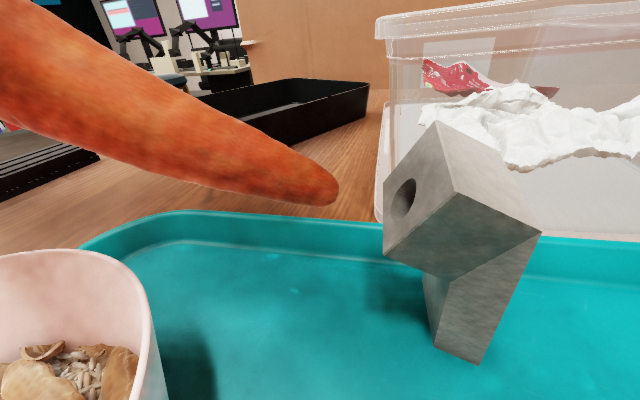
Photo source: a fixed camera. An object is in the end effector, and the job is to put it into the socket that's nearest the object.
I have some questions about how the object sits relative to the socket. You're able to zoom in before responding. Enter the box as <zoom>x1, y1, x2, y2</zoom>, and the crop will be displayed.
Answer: <zoom>180, 50, 490, 360</zoom>
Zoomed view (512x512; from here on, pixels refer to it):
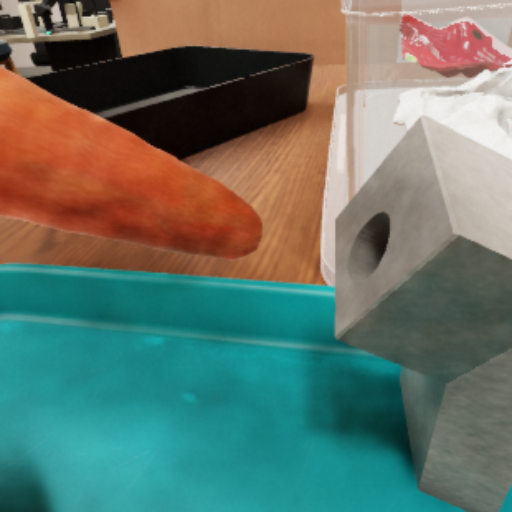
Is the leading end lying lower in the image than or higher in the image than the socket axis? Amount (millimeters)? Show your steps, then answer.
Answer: Leading end at (261, 241), socket at (368, 247)
Gap along the axis ≈ 18.9 mm
Pushed straight in, it lands at (357, 282)
Its miss has a component of 37.3 px toward the bottom of the picture
Scale that way ≈ 5.63 px/mm
Offset = 37.3 / 5.63 = 6.6 mm
So: Lower, 6.6 mm
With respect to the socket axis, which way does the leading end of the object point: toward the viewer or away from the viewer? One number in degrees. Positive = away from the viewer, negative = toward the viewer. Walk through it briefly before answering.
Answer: Leading end at (261, 241)
30 mm back along its center line: (89, 168)
If it were straight, that would be at (92, 169)
The difference has a component of 3.1 px toward the viewer
At about 1.36 px/mm, that's 3.1 / 1.36 = 2.3 mm
Its back end leans asin(2.3 / 30) = 4° that way, so its leading end points away from the viewer
So: 4
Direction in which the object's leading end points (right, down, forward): [0.90, 0.37, 0.23]
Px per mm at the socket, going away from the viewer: 2.5
